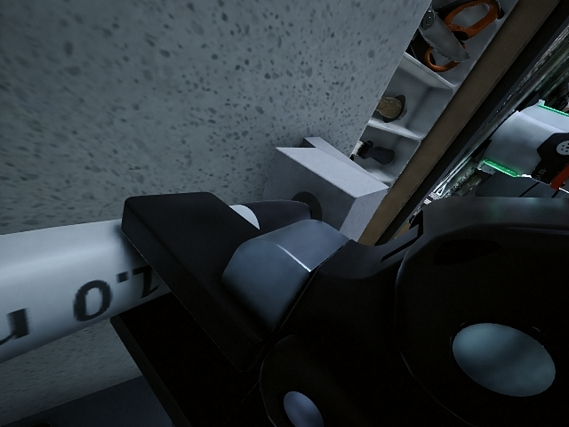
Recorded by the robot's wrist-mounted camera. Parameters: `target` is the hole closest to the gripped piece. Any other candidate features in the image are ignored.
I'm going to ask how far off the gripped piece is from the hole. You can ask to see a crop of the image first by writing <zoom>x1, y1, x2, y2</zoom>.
<zoom>210, 150, 350, 290</zoom>
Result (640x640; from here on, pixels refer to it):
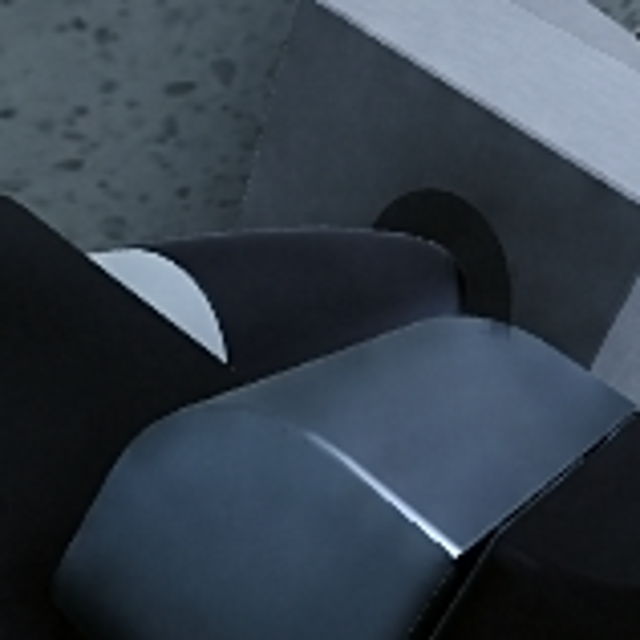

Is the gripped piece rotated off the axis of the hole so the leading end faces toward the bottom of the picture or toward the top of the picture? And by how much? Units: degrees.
0.4° down

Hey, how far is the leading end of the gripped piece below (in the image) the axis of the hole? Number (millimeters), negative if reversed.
-0.3

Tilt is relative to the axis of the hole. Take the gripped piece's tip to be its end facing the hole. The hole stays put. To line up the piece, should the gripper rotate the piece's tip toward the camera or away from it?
Rotate the tip 13.9° toward the camera.

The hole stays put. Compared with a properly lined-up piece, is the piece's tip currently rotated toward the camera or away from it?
The tip is rotated 13.9° away from the camera.

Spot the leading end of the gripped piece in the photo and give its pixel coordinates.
[420, 294]

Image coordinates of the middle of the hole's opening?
[429, 294]

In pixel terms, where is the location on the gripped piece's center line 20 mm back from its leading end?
[336, 319]

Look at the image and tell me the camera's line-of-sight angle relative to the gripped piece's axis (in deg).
28.2

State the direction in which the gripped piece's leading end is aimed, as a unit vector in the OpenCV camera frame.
[0.52, -0.13, 0.84]

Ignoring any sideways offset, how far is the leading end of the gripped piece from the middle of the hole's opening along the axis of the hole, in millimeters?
1.9 mm

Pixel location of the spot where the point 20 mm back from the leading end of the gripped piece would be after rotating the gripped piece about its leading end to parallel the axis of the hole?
[304, 330]

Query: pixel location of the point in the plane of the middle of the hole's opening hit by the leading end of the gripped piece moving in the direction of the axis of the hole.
[430, 291]
